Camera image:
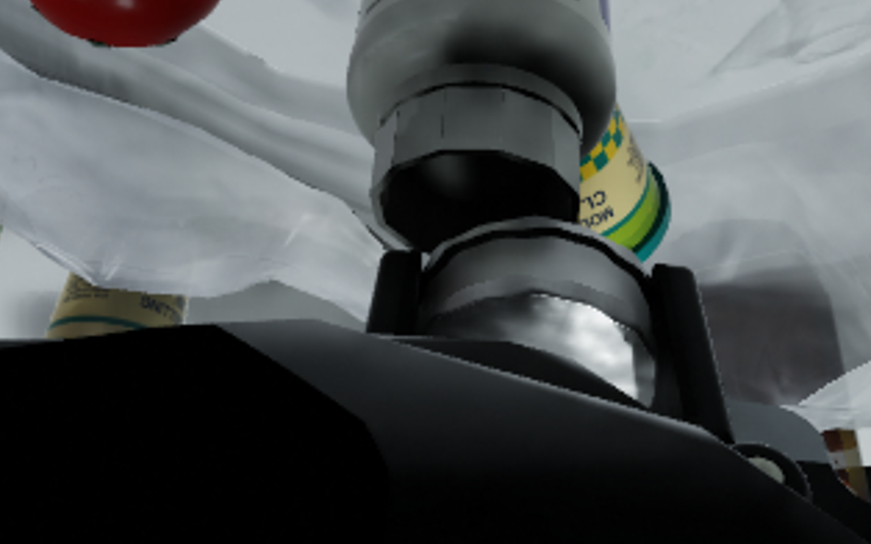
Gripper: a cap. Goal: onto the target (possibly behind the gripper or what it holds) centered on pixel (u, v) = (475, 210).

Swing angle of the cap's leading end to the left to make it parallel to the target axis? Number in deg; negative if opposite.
2

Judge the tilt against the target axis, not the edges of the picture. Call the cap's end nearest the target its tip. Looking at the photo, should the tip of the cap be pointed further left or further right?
It should be pointed further left.

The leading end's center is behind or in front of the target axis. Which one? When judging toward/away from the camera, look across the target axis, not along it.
behind

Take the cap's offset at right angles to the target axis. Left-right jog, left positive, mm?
9.8 mm

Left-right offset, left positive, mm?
-9.8 mm

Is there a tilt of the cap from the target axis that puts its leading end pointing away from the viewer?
yes

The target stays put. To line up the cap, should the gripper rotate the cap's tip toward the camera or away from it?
Rotate the tip 17° toward the camera.
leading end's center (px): (533, 309)
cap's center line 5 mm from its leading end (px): (532, 332)
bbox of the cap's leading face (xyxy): [411, 215, 656, 388]
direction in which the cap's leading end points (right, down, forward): [0.06, -0.60, 0.80]
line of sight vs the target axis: 57°
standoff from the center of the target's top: 10.9 mm
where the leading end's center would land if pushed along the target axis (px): (533, 251)
